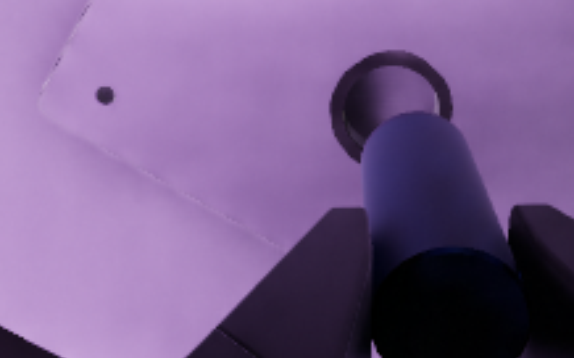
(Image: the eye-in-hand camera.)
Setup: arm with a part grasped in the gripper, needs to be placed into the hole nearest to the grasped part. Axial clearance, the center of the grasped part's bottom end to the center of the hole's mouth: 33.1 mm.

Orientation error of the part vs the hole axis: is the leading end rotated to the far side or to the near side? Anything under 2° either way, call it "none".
none
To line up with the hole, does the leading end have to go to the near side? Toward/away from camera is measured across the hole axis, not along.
No
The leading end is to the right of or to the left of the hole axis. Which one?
Right
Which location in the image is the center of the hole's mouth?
(391, 112)
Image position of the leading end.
(415, 163)
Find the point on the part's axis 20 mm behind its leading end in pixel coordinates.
(427, 213)
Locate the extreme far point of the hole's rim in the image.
(401, 157)
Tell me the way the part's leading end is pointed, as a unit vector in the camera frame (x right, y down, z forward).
[0.02, -0.30, 0.95]
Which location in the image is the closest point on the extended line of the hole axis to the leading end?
(404, 176)
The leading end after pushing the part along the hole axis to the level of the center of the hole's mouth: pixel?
(400, 101)
